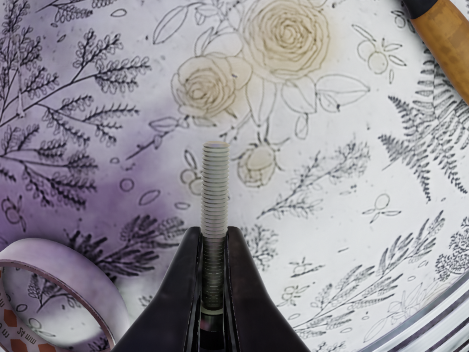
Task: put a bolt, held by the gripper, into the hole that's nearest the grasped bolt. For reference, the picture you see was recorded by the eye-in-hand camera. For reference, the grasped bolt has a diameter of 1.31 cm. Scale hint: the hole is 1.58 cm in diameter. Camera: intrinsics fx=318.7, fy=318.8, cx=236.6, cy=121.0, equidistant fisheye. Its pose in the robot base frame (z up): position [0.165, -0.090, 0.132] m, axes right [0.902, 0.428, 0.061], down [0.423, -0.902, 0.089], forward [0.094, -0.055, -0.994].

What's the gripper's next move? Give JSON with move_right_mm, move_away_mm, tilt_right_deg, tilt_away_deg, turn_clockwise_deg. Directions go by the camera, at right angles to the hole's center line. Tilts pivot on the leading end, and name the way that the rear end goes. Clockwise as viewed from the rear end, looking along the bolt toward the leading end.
{"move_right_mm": 0.1, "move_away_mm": -0.4, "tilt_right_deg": 0, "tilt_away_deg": -1, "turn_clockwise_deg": 0}

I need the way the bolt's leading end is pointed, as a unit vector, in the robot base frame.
[0.39, -0.92, 0.01]

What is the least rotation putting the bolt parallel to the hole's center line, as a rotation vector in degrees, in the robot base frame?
[1, 0, 0]
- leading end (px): (212, 320)
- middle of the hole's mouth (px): (213, 335)
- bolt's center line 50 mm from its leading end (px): (215, 186)
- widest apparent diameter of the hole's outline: 45 px
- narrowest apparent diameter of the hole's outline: 28 px
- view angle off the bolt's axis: 50°
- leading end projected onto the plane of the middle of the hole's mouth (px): (212, 334)
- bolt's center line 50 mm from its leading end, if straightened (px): (214, 187)
